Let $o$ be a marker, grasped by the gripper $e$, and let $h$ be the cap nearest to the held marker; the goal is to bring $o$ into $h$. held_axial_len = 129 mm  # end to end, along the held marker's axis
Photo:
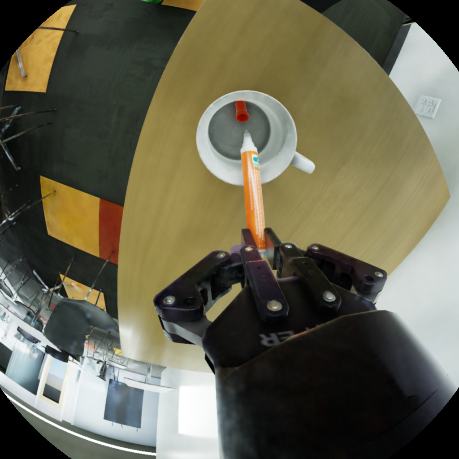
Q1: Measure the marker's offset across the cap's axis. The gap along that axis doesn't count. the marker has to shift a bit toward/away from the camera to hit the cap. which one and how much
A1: away, 8.7 mm

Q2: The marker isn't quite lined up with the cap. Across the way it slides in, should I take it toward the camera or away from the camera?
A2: away

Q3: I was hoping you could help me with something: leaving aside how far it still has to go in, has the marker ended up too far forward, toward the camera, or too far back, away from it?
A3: forward

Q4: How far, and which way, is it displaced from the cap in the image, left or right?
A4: 2.1 mm right

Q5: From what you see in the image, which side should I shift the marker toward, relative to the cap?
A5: The left

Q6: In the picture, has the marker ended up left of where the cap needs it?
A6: No

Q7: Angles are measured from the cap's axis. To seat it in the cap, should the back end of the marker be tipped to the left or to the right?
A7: right

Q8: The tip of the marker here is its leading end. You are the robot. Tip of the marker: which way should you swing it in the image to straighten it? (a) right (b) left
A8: b

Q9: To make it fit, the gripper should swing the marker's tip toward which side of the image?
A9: Left

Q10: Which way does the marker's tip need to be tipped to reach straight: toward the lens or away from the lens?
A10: Away from the lens, by 6°.

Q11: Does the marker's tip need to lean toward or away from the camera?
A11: It needs to lean away from the camera.

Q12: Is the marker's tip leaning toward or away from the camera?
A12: It's leaning toward the camera.
